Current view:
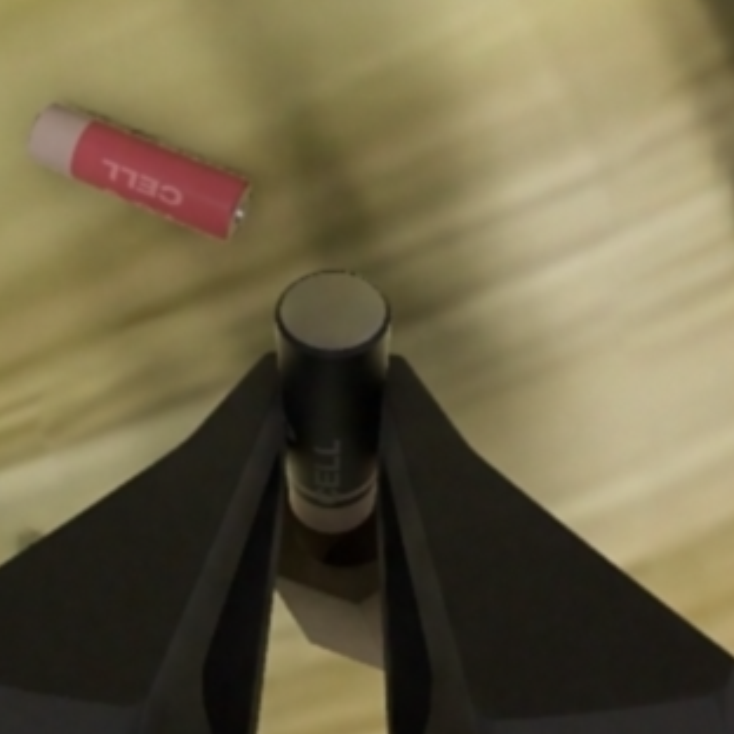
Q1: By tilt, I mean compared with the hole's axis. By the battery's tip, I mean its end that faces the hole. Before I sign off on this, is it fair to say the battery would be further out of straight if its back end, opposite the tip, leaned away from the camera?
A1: No

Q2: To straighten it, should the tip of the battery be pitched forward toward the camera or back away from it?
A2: The tip should be pitched forward toward the camera.

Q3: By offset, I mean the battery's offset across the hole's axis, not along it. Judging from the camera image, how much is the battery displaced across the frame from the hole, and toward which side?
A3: 1.8 mm toward the left

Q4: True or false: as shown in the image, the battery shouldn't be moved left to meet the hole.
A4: True

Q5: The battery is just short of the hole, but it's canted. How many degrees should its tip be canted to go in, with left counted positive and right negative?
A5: -10°

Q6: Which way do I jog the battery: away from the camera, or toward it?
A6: toward

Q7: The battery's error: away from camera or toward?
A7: Away from the camera.

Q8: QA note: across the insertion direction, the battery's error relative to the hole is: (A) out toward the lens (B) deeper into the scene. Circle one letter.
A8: B
